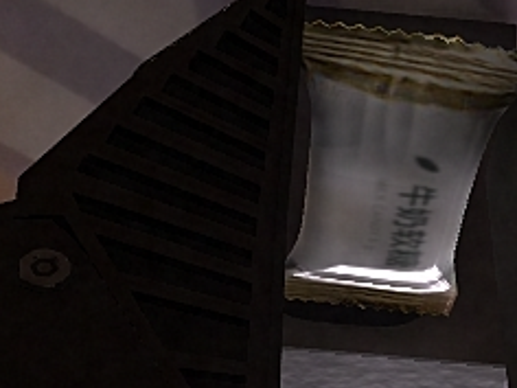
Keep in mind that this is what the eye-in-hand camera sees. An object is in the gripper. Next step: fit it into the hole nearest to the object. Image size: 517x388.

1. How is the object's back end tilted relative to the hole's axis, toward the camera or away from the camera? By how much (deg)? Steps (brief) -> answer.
If it were straight, the object would be seen about 31° from end-on
It's seen about 33° from end-on
Its back end leans 33 - 31 = 2° away from the camera, so its leading end points toward the camera
Final answer: 2° away

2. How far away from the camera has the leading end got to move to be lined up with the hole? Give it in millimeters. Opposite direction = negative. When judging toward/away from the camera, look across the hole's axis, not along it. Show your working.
Leading end at (362,306), hole at (346,298)
Gap along the axis ≈ 2.1 mm
Pushed straight in, it lands at (361,314)
Its miss has a component of 14.6 px toward the camera
Scale that way ≈ 5.87 px/mm
Offset = 14.6 / 5.87 = 2.5 mm
Final answer: 2.5

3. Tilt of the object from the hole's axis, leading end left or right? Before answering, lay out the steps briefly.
Leading end at (362,306)
50 mm back along its center line: (407,79)
If it were straight, that would be at (377,81)
The difference has a component of 29.6 px right
At about 8.6 px/mm, that's 29.6 / 8.6 = 3.4 mm
Its back end leans asin(3.4 / 50) = 4° that way, so its leading end points left
Final answer: left
